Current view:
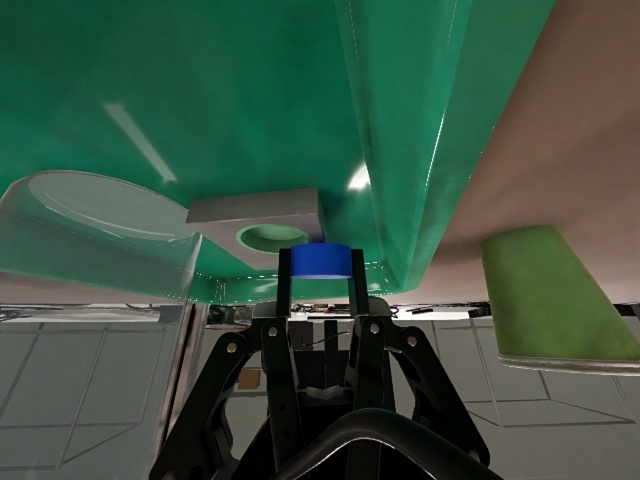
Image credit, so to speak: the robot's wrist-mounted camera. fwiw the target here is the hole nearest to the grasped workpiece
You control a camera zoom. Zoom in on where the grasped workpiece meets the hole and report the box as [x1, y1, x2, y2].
[130, 90, 430, 390]
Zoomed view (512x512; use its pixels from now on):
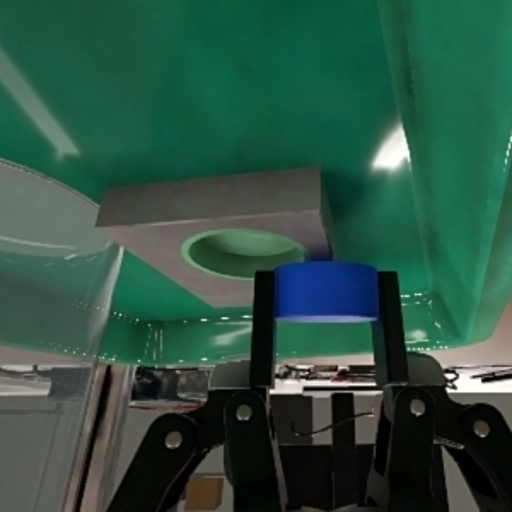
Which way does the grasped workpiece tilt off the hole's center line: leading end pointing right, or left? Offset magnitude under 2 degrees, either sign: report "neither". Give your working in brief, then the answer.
Leading end at x=325, y=272
10 mm back along its center line: x=325, y=299
If it were straight, that would be at x=325, y=298
The difference has a component of 0.2 px right
At about 2.79 px/mm, that's 0.2 / 2.79 = 0.1 mm
Its rear end leans asin(0.1 / 10) = 1° that way, so its leading end points left
=> neither
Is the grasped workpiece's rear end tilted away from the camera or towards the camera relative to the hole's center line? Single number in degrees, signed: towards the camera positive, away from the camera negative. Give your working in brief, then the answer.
Leading end at x=325, y=272
10 mm back along its center line: x=325, y=299
If it were straight, that would be at x=325, y=298
The difference has a component of 1.6 px away from the camera
At about 0.88 px/mm, that's 1.6 / 0.88 = 1.8 mm
Its rear end leans asin(1.8 / 10) = 10° that way, so its leading end points towards the camera
=> -10
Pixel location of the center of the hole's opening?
x=247, y=258
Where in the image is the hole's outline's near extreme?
x=242, y=232
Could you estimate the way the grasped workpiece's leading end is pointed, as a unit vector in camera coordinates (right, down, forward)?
[0.00, -0.97, 0.23]
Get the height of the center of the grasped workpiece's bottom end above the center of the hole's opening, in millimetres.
5.1 mm
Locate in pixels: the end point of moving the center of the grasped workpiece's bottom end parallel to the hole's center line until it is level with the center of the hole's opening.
x=325, y=259
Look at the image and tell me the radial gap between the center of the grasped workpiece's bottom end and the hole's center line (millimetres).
28.3 mm
